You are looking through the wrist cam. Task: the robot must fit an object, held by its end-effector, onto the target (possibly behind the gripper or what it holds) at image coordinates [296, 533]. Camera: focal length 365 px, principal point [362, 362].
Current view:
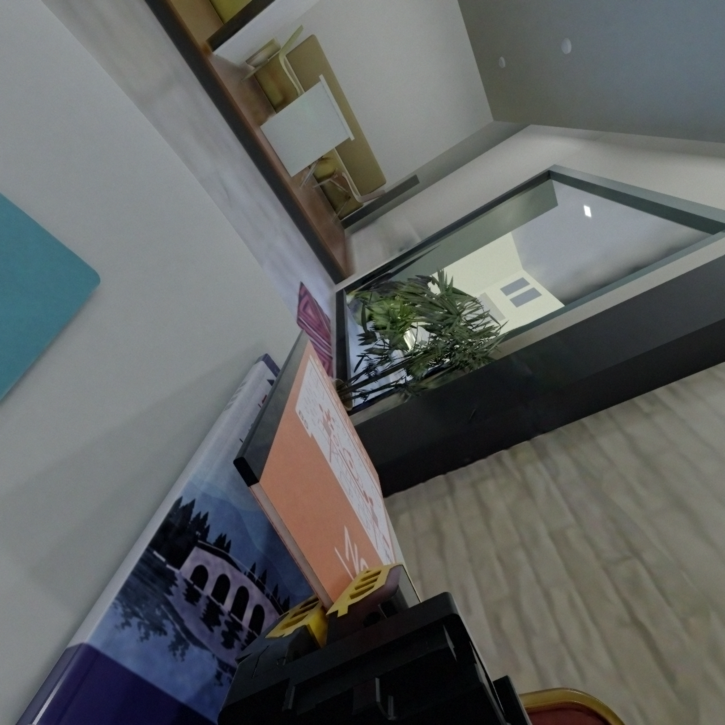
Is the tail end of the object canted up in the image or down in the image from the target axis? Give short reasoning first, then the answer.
Leading end at [342, 472]
10 mm back along its center line: [355, 467]
If it were straight, that would be at [354, 467]
The difference has a component of 0.5 px up in the image
At about 1.44 px/mm, that's 0.5 / 1.44 = 0.3 mm
Its tail end leans asin(0.3 / 10) = 2° that way, so its leading end points down in the image
Final answer: Up
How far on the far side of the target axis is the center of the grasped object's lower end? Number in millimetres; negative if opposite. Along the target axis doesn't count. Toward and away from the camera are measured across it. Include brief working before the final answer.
Leading end at [342, 472], target at [296, 533]
Gap along the axis ≈ 45.8 mm
Pushed straight on, it lands at [291, 494]
Its miss has a component of 6.1 px away from the camera
Scale that way ≈ 0.78 px/mm
Offset = 6.1 / 0.78 = 7.8 mm
Final answer: 7.8
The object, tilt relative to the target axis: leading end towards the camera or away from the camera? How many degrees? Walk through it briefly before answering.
Leading end at [342, 472]
10 mm back along its center line: [355, 467]
If it were straight, that would be at [354, 467]
The difference has a component of 1.2 px away from the camera
At about 0.54 px/mm, that's 1.2 / 0.54 = 2.2 mm
Its tail end leans asin(2.2 / 10) = 13° that way, so its leading end points towards the camera
Final answer: 13 degrees towards
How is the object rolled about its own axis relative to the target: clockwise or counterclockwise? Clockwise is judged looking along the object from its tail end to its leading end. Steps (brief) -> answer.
Across its leading end, its midline runs from [283, 362] to [392, 564]
Matched to the target, that would run from [281, 368] to [389, 552]
So it's rolled about 8° clockwise
Final answer: Clockwise
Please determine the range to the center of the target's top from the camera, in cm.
29.0 cm
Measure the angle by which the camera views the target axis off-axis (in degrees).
57
